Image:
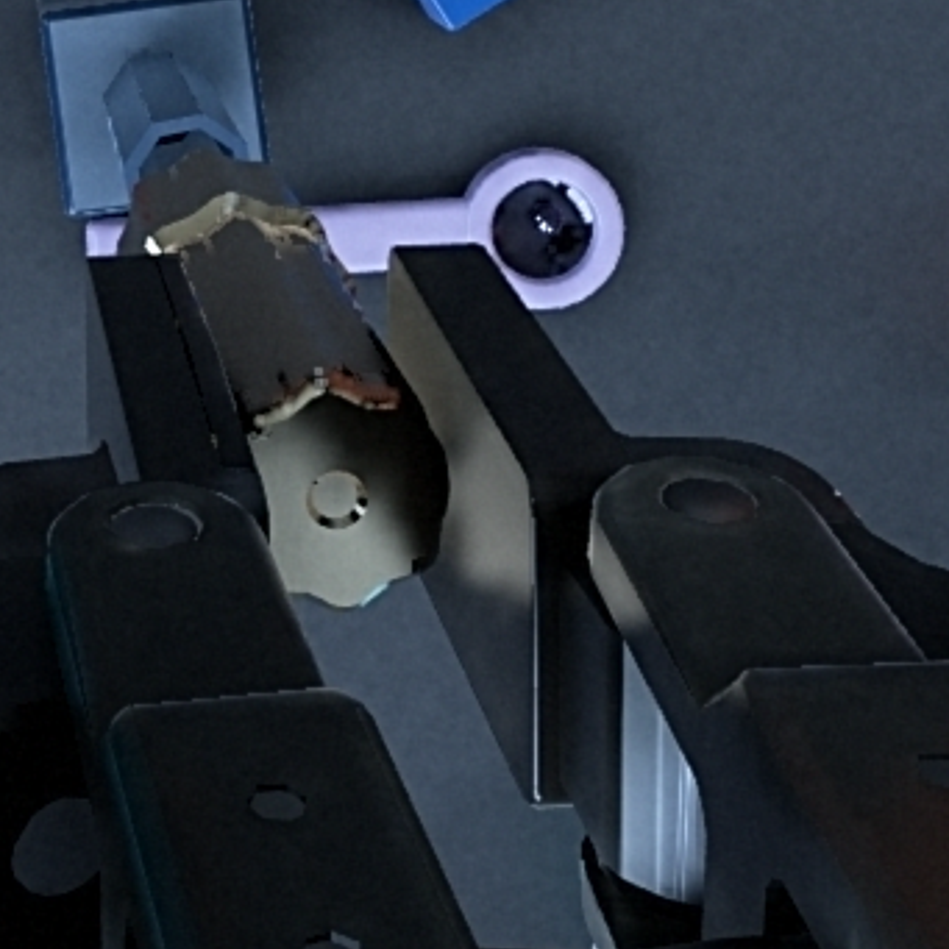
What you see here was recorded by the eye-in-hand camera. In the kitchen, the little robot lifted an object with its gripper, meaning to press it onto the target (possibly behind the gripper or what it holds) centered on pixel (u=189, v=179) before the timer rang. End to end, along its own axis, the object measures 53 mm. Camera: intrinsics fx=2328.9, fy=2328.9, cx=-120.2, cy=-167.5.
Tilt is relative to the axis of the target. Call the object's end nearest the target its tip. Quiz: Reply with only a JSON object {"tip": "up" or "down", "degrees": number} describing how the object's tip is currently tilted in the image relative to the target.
{"tip": "up", "degrees": 6}

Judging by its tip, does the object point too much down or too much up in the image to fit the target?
up

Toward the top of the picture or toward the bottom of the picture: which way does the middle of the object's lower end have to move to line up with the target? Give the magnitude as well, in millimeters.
0.0 mm

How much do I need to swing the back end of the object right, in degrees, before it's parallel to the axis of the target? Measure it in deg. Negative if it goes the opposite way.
-4

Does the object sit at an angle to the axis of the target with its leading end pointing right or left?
Left

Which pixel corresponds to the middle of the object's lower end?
(210,240)

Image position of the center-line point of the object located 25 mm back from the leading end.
(260,343)

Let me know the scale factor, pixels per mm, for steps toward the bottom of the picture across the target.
9.9

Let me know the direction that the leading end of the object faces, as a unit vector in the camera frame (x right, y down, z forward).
[-0.01, -0.15, 0.99]

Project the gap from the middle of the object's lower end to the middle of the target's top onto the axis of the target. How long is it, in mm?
Can't tell exactly when looking along the axis: probably 14 to 39 mm. A side view would help.

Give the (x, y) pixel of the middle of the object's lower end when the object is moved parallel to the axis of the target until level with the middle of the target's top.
(185,179)

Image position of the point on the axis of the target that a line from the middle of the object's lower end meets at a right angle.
(215,240)
